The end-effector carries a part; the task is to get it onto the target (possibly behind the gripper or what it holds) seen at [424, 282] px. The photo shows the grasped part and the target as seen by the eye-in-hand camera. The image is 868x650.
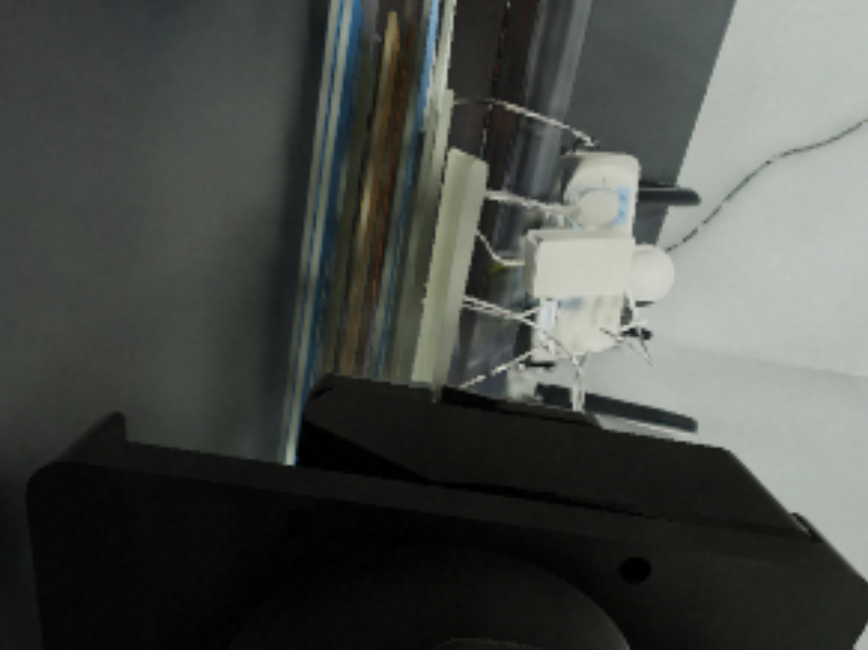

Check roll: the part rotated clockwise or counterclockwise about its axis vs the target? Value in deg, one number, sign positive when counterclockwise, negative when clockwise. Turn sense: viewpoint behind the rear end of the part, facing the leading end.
17

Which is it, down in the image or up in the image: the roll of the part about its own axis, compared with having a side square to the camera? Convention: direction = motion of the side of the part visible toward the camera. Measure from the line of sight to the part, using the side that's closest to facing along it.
down

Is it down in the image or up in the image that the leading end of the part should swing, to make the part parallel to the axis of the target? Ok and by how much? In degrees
0°
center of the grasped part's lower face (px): [427, 322]
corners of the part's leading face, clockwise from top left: [449, 147], [470, 159], [391, 613], [411, 383]
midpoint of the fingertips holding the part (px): [430, 405]
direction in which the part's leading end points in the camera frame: [-0.99, -0.15, -0.05]
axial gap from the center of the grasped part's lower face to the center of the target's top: 0.38 cm
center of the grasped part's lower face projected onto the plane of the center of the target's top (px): [418, 321]
